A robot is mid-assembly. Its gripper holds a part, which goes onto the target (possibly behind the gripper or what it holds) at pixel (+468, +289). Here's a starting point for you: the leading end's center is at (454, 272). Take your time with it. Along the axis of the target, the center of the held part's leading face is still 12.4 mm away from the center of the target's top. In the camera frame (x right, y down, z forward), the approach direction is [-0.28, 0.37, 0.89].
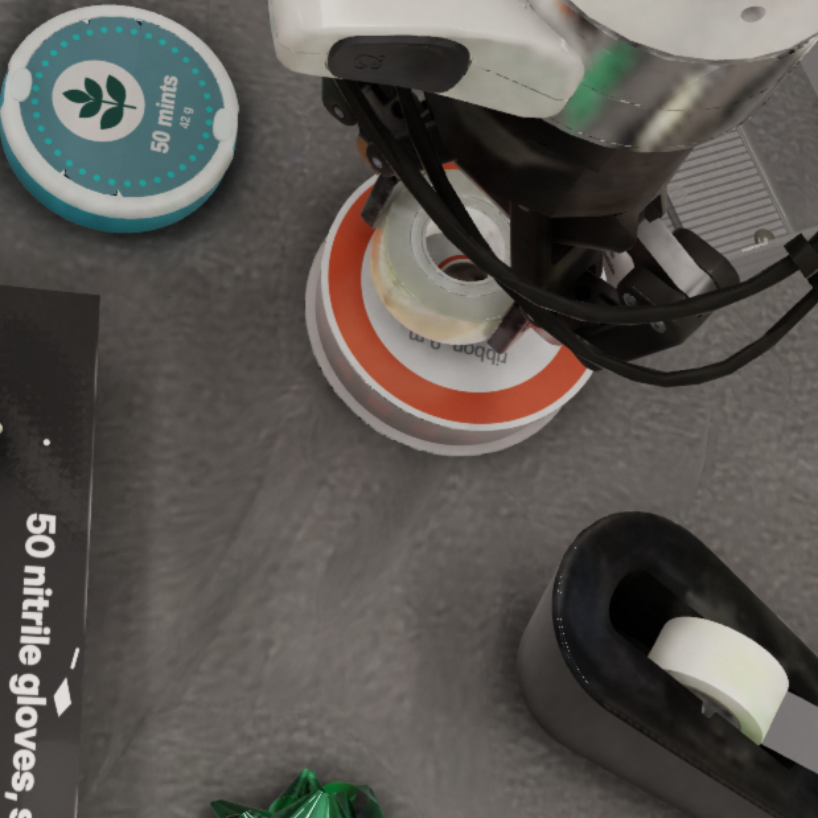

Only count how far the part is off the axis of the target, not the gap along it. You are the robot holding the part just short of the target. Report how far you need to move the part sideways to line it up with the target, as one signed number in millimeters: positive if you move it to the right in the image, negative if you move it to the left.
+8.5 mm
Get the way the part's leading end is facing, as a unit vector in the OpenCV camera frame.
[-0.27, 0.37, 0.89]
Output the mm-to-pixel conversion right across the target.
2.9
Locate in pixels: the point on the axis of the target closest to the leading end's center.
(479, 274)
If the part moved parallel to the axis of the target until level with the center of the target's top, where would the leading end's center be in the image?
(443, 287)
